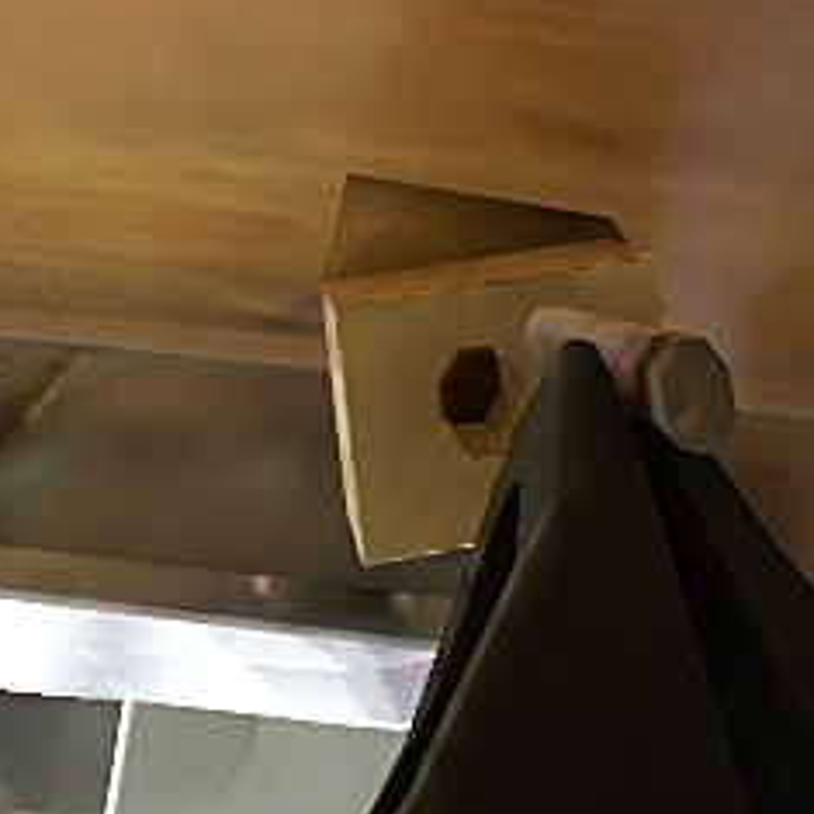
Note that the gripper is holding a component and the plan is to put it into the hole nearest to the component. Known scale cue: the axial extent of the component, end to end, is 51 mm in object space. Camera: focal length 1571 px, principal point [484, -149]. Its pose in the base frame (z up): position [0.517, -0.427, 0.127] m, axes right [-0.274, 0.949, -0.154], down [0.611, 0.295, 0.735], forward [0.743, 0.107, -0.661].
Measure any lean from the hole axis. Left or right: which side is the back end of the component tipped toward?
Right
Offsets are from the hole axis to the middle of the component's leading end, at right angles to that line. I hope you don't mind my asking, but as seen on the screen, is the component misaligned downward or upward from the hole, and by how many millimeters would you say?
Upward, 12.6 mm
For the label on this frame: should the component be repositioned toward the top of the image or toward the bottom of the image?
Bottom
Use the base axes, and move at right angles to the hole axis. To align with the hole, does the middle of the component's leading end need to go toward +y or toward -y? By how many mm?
+y, 1.9 mm
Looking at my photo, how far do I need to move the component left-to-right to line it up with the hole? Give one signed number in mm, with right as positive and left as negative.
-1.6 mm
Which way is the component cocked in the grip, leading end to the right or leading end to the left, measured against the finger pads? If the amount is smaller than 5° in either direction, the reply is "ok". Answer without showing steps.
ok
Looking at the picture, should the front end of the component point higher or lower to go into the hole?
higher
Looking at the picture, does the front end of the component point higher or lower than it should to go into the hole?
lower
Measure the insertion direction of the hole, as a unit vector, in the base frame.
[0.86, 0.00, -0.51]
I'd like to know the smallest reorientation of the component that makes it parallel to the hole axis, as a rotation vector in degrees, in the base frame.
[1, 5, 2]
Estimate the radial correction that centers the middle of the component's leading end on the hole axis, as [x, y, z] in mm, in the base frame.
[6.3, 1.9, 10.8]
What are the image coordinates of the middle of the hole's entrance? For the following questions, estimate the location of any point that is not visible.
[483, 401]
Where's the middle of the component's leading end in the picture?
[549, 347]
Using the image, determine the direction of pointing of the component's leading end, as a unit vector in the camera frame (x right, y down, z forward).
[-0.22, 0.22, 0.95]
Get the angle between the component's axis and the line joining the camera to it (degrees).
15°
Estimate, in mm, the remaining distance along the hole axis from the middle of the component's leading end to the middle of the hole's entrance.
Can't tell exactly when looking along the axis: probably 18 to 42 mm. A side view would settle it.
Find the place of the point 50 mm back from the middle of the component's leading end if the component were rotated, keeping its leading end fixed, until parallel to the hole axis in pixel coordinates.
[667, 438]
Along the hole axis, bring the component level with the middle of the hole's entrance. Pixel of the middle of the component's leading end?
[495, 306]
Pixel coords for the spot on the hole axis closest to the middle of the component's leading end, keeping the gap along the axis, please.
[535, 463]
